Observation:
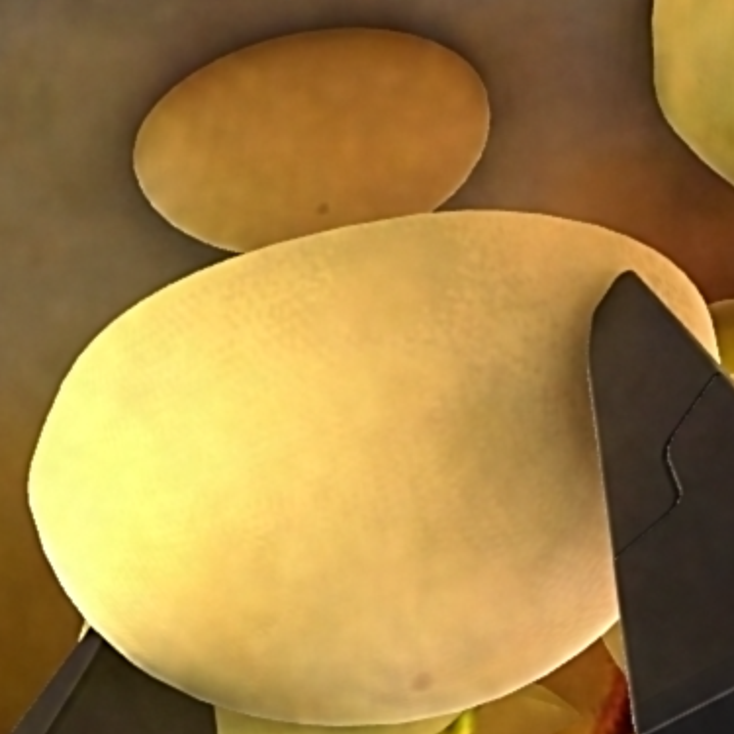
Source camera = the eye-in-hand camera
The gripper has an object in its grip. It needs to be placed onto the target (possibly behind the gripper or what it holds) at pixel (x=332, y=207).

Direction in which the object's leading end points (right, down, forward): [-0.22, -0.78, 0.58]
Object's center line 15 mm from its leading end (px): (409, 551)
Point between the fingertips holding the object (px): (379, 462)
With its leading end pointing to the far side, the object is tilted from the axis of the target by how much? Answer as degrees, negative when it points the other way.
-5.4
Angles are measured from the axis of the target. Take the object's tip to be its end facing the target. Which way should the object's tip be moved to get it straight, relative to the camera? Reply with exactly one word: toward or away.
away
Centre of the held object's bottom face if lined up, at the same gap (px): (393, 410)
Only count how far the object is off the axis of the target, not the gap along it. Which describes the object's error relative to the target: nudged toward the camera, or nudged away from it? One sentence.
It's nudged away from the camera.
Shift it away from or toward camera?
Toward
